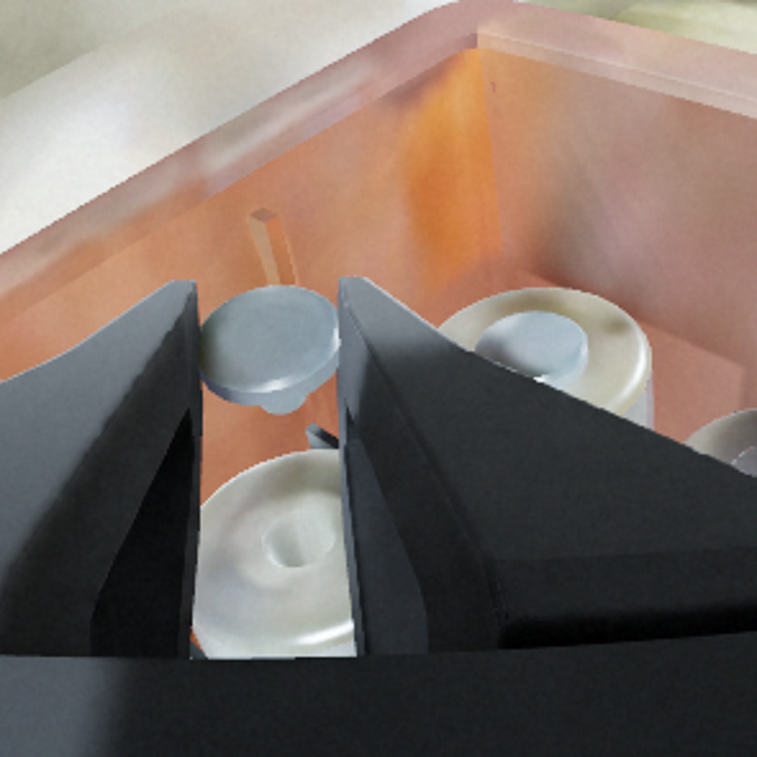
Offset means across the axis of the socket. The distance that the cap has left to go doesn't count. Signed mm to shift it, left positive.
3 mm
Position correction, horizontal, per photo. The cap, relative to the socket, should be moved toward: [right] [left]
Left
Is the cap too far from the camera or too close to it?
Too close to the camera, by 4 mm.
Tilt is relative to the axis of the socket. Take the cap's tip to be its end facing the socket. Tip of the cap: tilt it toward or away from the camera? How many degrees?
Toward, 6°
